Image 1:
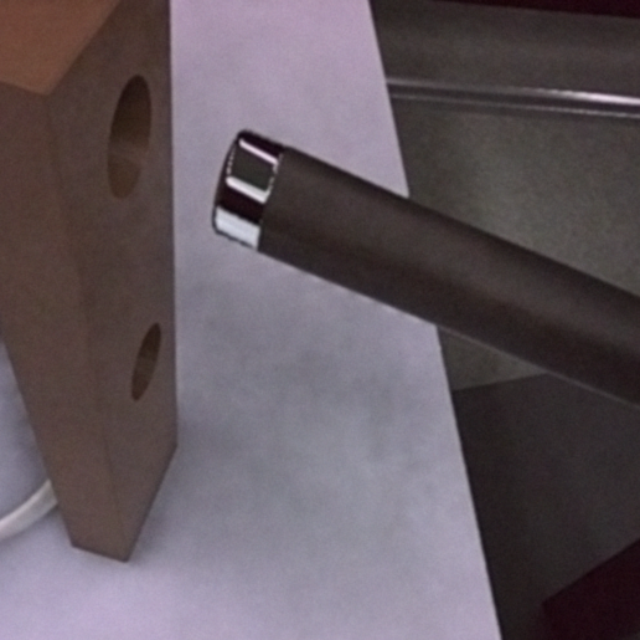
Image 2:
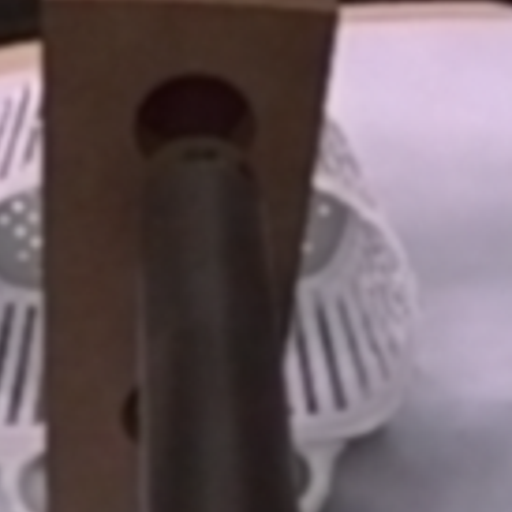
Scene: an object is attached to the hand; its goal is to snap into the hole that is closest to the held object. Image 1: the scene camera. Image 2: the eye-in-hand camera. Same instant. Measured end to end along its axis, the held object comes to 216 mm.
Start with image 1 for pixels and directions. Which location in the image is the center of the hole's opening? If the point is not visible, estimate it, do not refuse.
(130, 139)

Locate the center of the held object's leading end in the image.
(225, 180)

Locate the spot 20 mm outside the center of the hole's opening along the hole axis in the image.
(240, 174)

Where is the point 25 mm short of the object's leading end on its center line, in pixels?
(357, 231)

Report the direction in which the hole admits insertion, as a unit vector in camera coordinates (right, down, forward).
[-0.96, -0.29, -0.03]

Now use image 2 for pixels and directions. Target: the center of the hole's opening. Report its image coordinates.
(195, 127)

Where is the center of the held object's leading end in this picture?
(198, 183)

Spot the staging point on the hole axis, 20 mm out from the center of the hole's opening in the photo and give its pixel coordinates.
(201, 178)

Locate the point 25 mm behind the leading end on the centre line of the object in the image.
(206, 272)

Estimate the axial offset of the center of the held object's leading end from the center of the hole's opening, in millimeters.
17.3

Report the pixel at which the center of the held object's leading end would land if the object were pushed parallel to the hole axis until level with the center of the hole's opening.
(193, 139)

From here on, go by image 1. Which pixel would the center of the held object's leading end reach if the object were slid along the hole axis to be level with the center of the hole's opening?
(131, 150)

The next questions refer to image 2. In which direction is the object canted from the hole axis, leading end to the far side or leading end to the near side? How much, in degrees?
4° to the near side

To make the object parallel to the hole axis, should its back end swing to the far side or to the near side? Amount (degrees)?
4° to the near side

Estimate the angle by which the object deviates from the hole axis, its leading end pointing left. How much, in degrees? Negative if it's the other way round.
-1

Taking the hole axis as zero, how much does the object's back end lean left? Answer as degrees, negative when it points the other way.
1

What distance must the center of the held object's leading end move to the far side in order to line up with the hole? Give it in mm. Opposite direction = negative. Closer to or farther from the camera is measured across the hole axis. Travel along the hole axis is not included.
-2.2

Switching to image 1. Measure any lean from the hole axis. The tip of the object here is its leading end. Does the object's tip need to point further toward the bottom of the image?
Yes

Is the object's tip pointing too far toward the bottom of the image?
No

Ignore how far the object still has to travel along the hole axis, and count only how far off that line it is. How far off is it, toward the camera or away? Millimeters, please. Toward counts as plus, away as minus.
-1.4 mm

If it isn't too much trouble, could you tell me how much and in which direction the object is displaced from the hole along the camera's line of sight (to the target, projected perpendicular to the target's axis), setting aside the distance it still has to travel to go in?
1.4 mm away from the camera
